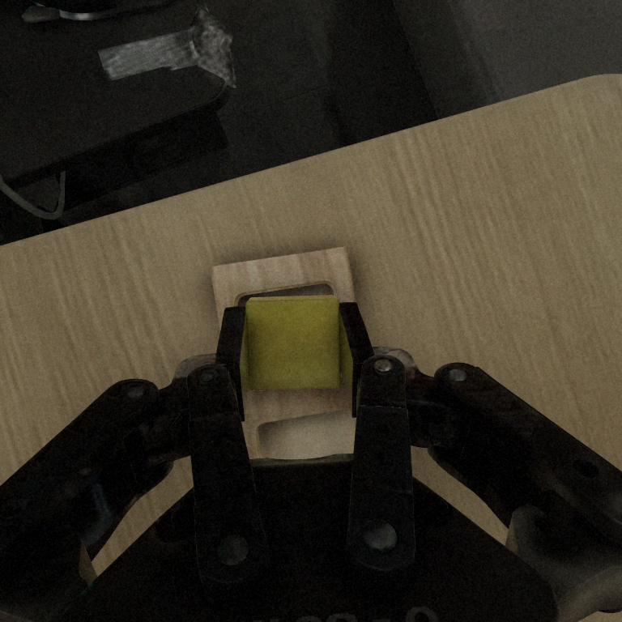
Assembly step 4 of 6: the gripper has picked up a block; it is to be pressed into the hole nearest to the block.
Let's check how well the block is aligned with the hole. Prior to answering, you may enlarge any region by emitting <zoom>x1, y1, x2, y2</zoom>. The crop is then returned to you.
<zoom>170, 200, 400, 430</zoom>
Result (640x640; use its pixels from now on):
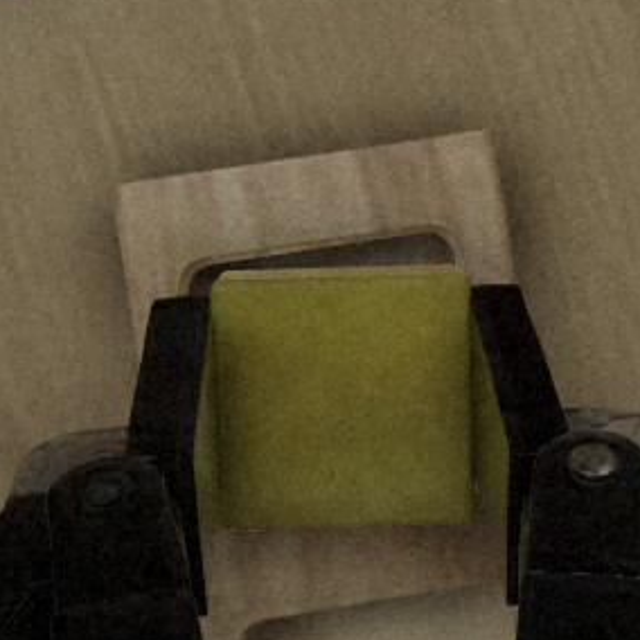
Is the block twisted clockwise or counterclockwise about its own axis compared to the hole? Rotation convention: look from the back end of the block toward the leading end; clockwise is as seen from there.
Clockwise
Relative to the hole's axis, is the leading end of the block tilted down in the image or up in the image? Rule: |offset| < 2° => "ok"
Up
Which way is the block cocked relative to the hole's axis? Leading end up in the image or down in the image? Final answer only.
Up
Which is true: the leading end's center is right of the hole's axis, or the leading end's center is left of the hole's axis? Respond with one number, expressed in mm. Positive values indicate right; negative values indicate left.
+0.5
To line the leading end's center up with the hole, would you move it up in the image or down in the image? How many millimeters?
Up, 0.4 mm
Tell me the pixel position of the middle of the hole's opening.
[338, 378]
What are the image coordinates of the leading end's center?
[342, 382]
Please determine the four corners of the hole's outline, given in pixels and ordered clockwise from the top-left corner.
[175, 262], [458, 220], [500, 493], [216, 539]
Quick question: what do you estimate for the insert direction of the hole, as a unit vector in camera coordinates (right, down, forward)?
[-0.05, 0.04, 1.00]
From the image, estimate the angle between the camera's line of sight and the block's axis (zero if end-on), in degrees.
9°
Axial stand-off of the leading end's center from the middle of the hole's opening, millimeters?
Can't tell exactly when looking along the axis: probably 5 to 26 mm. A side view would settle it.
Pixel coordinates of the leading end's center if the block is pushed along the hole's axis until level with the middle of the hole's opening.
[342, 381]
